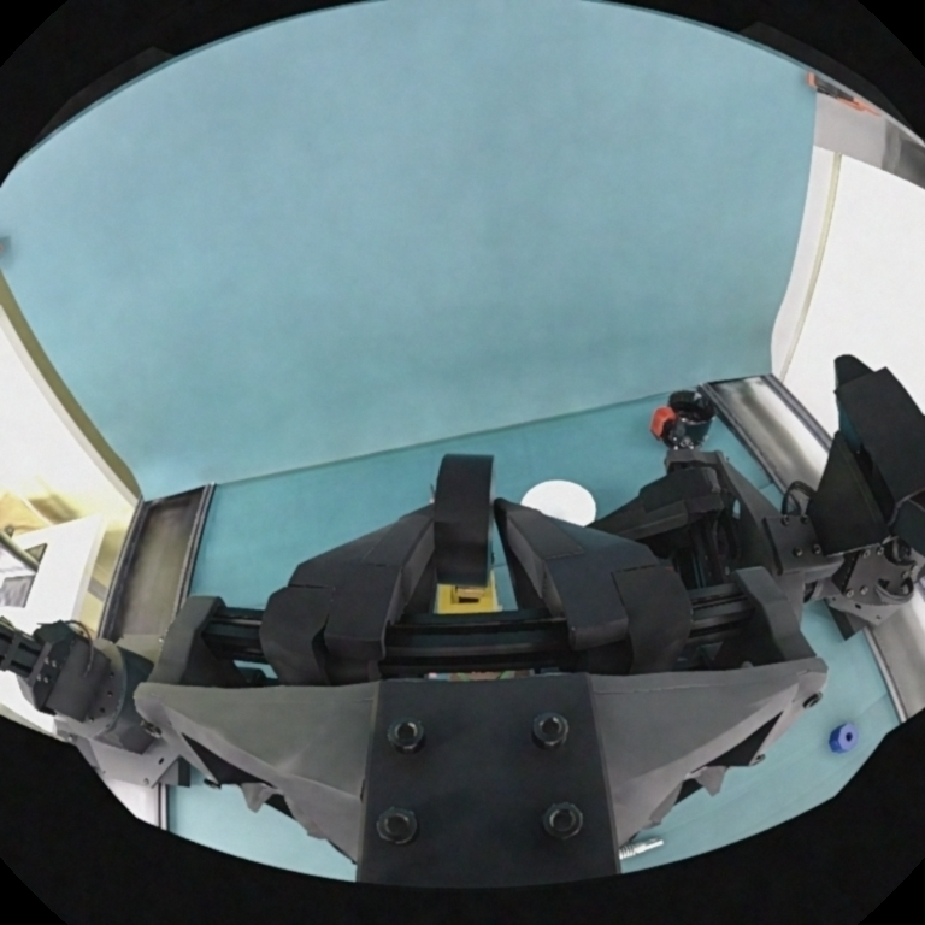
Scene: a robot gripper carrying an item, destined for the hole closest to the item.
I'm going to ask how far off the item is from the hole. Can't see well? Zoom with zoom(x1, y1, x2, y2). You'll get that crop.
zoom(410, 500, 540, 630)
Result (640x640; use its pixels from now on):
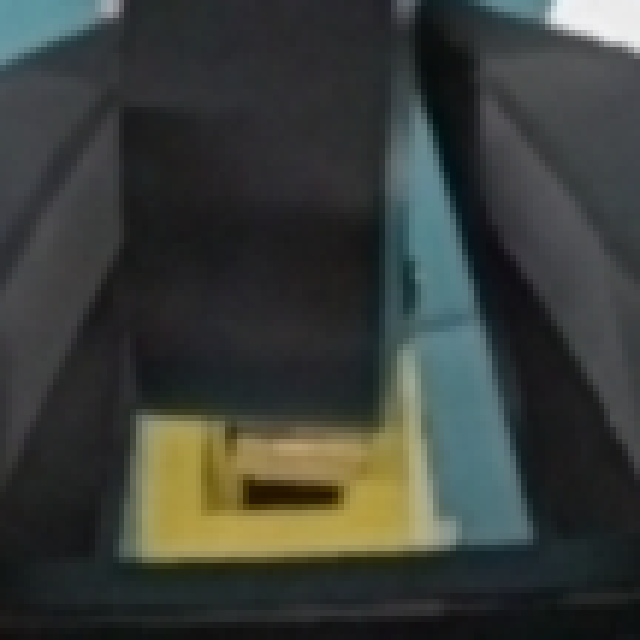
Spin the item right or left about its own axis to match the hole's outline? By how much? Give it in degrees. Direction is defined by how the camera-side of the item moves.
5 degrees right
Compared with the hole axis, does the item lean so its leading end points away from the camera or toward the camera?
Toward
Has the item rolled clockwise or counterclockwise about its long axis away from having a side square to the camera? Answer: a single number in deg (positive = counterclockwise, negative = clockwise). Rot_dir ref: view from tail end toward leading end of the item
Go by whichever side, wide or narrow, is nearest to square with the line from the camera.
-9
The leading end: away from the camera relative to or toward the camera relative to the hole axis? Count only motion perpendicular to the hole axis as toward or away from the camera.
Toward
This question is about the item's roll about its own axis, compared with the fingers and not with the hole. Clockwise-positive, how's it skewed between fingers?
+7°
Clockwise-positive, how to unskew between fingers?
-7°
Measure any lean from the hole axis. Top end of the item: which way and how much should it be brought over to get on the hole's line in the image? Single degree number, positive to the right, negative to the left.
-5°
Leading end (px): (309, 436)
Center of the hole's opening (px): (276, 447)
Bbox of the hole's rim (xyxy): [207, 386, 342, 509]
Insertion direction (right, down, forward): [0.13, 0.68, 0.72]
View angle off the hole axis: 26 degrees
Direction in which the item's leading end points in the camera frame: [0.05, 0.74, 0.67]
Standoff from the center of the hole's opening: 5 mm
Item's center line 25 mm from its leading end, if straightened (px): (277, 310)
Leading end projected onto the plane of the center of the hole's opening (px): (315, 459)
